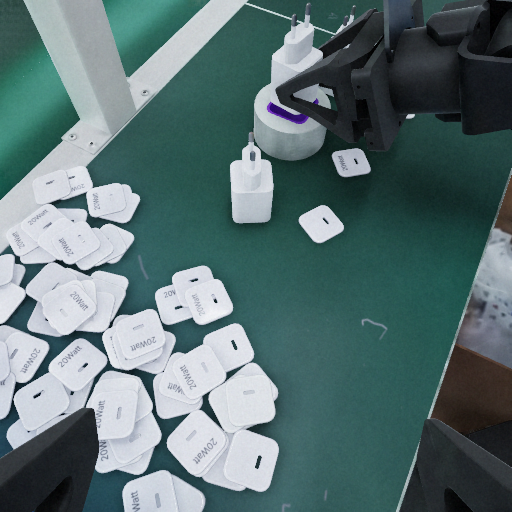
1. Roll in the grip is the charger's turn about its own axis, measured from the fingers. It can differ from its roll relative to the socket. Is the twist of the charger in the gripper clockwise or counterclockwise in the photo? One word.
clockwise
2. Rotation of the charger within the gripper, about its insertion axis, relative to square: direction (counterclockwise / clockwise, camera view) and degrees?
clockwise, 9°
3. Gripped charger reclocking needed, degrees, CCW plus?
+9°
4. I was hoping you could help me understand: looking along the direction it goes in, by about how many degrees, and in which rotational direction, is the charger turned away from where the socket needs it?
10° clockwise
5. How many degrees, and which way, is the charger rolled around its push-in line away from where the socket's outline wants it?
10° clockwise.
